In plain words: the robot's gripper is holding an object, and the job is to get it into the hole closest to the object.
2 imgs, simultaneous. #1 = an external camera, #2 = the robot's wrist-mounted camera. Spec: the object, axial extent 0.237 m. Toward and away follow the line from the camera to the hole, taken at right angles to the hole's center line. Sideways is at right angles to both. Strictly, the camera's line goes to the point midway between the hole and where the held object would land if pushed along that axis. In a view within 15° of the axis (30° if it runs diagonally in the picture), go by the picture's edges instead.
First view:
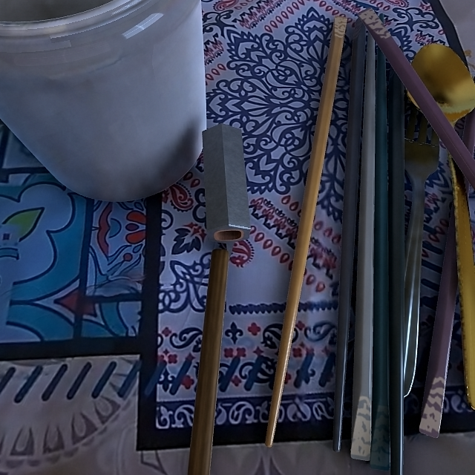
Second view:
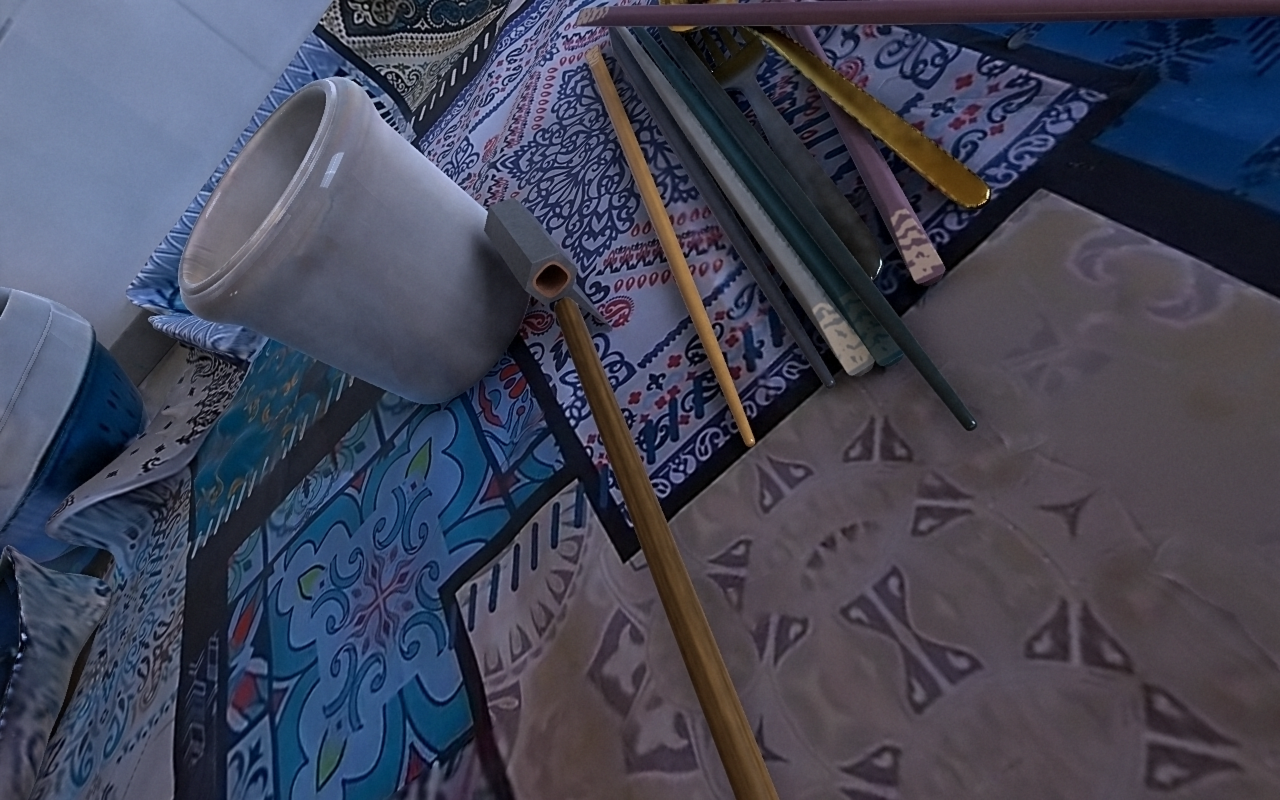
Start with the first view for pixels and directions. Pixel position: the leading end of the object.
[220, 251]
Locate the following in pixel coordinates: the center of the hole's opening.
[228, 235]
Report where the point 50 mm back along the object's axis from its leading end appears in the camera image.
[207, 385]
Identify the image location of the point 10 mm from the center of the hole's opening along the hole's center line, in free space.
[230, 260]
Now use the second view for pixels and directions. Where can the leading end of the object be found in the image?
[565, 306]
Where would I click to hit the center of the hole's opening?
[551, 279]
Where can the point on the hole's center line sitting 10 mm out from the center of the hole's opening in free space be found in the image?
[563, 295]
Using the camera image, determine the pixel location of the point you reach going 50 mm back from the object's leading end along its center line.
[605, 408]
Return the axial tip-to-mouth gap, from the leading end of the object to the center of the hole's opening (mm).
3.4 mm
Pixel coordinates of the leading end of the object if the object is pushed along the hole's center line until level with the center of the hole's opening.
[561, 301]
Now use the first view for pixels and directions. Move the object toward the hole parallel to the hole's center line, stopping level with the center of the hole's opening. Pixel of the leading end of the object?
[220, 243]
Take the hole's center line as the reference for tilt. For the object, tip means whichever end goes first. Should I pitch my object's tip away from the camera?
No.
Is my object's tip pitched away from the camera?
Yes.
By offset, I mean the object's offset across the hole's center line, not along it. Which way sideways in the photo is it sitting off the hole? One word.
left
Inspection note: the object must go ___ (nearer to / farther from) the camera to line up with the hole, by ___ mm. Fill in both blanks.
Nearer to, 8.4 mm
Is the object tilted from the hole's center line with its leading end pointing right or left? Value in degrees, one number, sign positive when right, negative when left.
8.4
